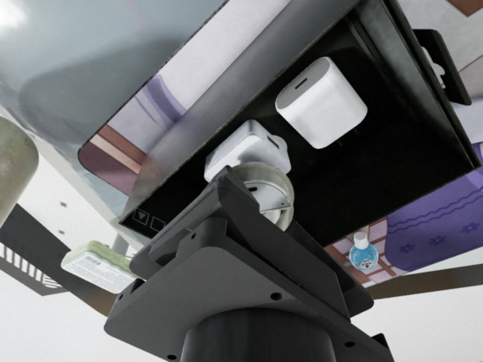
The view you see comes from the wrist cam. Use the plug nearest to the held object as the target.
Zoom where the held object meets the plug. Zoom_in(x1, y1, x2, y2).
zoom_in(160, 70, 350, 260)
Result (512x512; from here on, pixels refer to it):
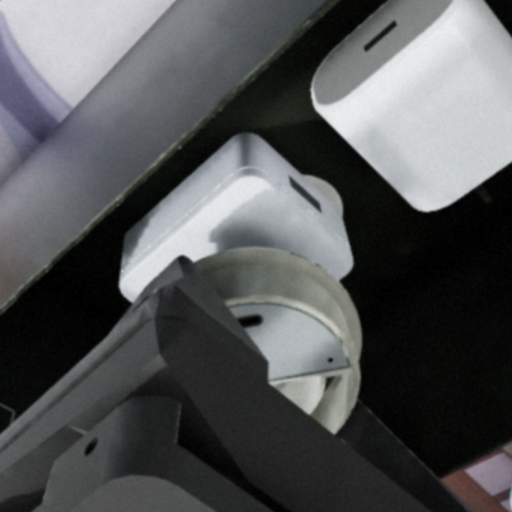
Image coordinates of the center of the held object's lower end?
(250, 345)
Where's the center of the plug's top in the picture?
(235, 277)
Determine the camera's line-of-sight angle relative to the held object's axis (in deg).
32.6
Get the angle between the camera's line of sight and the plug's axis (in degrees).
39.6
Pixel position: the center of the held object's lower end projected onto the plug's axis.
(239, 329)
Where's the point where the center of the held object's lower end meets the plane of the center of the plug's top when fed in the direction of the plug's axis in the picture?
(246, 292)
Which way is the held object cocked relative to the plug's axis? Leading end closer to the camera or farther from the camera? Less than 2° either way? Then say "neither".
farther
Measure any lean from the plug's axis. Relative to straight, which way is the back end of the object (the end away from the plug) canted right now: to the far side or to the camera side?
Camera side
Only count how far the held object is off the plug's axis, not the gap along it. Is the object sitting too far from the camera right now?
Yes
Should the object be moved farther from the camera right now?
No
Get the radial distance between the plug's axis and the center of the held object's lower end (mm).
6.5
